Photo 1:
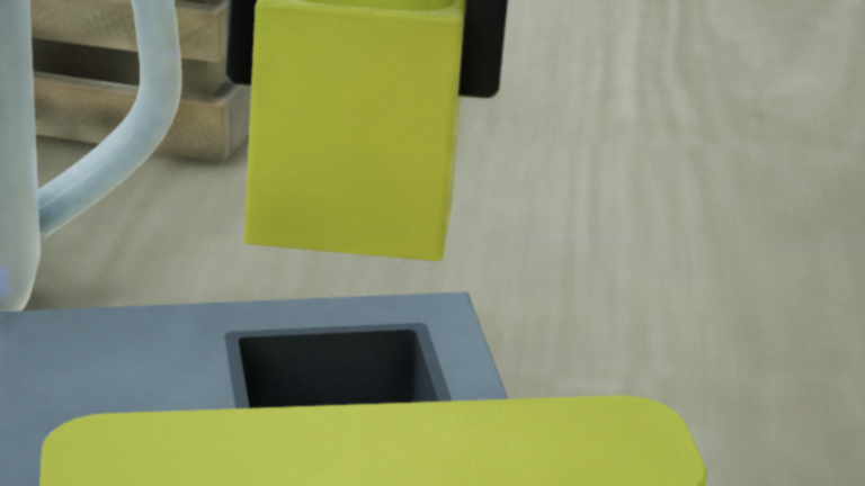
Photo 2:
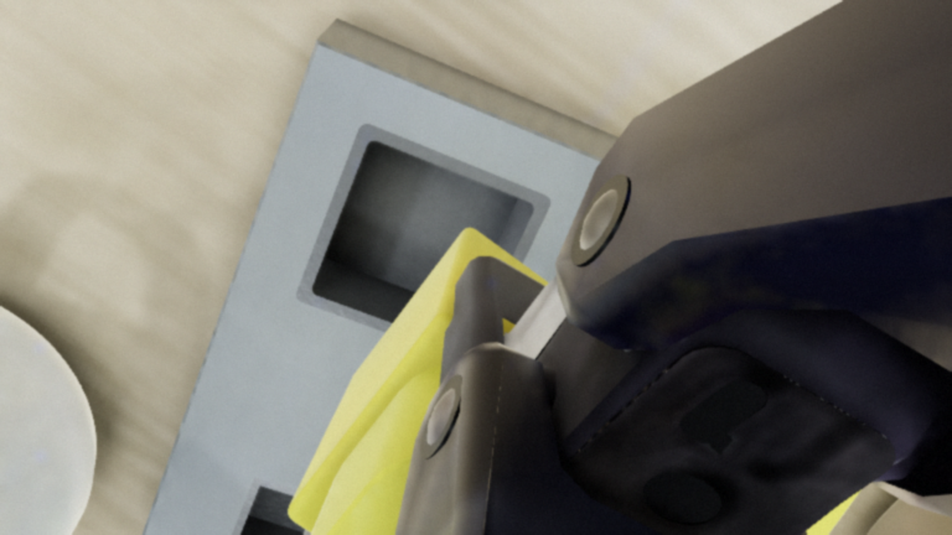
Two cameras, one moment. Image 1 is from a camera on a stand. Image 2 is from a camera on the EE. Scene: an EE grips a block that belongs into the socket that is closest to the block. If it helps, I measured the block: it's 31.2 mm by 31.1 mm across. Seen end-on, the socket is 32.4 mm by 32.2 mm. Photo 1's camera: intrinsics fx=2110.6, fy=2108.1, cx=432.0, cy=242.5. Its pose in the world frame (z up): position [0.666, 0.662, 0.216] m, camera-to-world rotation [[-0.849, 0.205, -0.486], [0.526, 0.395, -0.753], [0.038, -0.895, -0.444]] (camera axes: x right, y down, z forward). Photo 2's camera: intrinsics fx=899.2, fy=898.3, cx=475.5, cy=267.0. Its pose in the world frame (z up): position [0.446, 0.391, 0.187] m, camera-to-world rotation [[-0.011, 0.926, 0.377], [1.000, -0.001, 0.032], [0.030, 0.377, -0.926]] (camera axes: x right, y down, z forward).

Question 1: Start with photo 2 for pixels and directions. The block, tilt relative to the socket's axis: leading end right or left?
Right
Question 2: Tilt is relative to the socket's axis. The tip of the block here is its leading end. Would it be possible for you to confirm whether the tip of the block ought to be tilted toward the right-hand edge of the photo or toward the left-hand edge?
It ought to be tilted toward the left-hand edge.
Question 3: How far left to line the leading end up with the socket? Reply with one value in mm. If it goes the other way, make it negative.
11.3
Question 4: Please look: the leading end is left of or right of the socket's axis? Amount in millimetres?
Right, 11.3 mm
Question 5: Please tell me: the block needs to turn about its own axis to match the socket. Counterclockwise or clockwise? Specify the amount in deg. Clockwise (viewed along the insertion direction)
Counterclockwise, 13°
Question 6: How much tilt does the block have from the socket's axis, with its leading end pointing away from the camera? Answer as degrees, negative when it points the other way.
6
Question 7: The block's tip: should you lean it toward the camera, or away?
toward
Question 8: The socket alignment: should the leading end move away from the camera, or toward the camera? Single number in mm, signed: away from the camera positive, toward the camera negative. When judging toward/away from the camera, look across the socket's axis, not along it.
-4.8
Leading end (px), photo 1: [351, 222]
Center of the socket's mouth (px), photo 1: [338, 378]
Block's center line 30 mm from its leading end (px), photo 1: [363, 41]
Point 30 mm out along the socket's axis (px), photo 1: [341, 223]
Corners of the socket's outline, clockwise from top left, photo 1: [237, 337], [415, 329], [444, 421], [253, 431]
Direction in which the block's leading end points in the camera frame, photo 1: [-0.08, 0.95, 0.32]
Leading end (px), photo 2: [490, 364]
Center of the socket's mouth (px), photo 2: [421, 249]
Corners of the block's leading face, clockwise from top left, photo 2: [468, 223], [637, 346], [511, 493], [348, 380]
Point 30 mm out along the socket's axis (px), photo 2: [416, 319]
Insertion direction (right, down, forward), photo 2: [-0.03, -0.38, 0.93]
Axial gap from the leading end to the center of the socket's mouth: 36.1 mm
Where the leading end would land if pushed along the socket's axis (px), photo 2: [482, 272]
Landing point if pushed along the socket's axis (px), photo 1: [347, 414]
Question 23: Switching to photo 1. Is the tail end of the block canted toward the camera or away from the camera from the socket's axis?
Away
